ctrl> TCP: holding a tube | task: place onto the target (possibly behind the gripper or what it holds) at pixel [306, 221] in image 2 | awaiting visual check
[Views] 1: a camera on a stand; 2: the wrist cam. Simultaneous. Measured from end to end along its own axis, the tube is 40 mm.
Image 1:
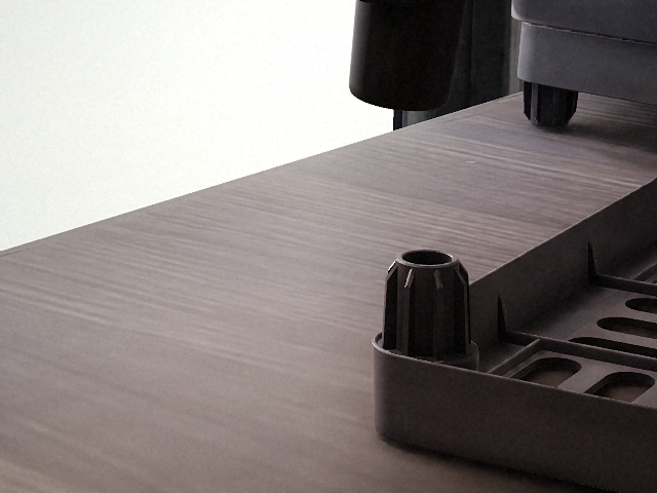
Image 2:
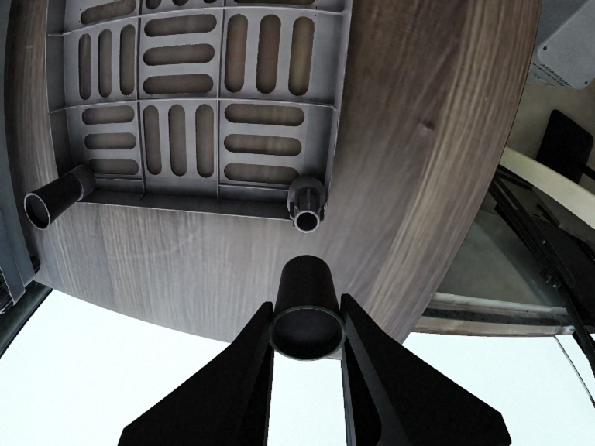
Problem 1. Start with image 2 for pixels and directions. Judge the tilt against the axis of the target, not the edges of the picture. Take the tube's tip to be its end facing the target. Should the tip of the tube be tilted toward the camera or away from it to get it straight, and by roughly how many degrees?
Toward the camera, 6°

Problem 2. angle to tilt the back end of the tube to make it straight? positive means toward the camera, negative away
-6°

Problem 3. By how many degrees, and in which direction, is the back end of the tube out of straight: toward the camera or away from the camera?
6°, toward the camera

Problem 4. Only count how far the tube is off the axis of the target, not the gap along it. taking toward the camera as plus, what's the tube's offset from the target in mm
-8.4 mm

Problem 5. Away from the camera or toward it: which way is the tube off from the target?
away
